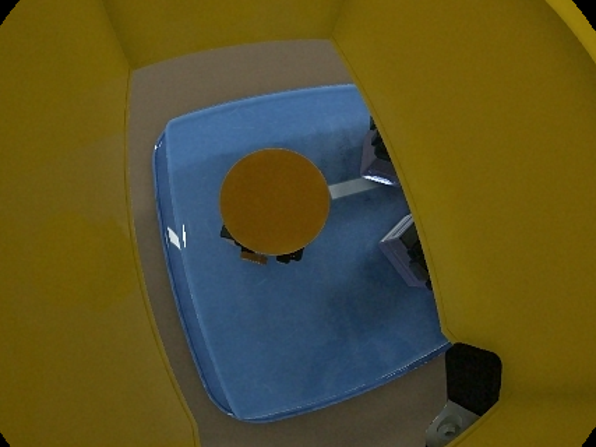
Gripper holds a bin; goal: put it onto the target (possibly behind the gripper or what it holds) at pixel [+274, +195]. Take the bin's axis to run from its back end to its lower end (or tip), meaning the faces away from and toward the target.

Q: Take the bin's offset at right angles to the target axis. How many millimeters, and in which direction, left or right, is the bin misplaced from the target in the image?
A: 2.7 mm, left

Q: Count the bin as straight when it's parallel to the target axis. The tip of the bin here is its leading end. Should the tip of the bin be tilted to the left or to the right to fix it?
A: The tip should be tilted to the right.

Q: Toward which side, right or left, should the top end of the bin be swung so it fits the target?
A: left

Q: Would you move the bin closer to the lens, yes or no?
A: Yes

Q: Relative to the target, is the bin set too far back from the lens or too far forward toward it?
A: Too far back from the lens, 5.5 mm.
